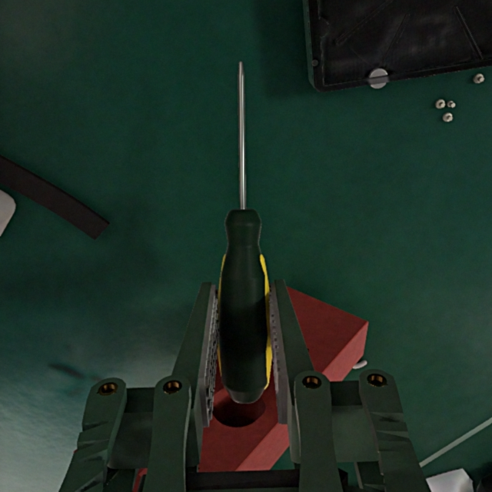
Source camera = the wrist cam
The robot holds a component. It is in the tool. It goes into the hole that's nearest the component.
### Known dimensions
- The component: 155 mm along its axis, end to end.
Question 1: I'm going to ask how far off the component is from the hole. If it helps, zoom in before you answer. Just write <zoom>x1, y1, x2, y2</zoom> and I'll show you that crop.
<zoom>110, 220, 350, 460</zoom>
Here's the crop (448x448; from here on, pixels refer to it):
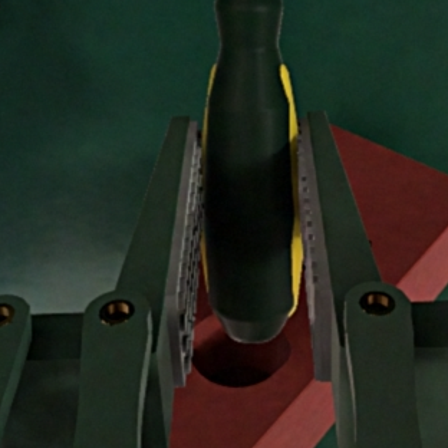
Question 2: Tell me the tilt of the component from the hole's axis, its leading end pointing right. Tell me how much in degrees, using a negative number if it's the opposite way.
-0.7
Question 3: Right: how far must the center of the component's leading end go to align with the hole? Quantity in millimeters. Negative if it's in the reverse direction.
-4.0
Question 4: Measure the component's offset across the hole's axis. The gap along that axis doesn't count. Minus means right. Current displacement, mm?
-4.0 mm
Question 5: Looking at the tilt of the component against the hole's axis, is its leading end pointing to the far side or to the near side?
Near side
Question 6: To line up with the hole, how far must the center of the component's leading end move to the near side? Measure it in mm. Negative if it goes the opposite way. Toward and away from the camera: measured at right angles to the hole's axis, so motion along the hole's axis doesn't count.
+1.7
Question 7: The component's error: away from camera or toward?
Away from the camera.
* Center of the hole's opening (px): (237, 345)
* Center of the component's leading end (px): (252, 333)
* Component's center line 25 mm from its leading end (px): (252, 244)
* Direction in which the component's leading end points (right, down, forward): [0.01, 0.98, 0.19]
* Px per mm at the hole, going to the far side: 3.1
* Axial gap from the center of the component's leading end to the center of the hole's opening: 2.4 mm
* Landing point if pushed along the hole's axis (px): (253, 340)
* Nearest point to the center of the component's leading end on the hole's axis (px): (237, 339)
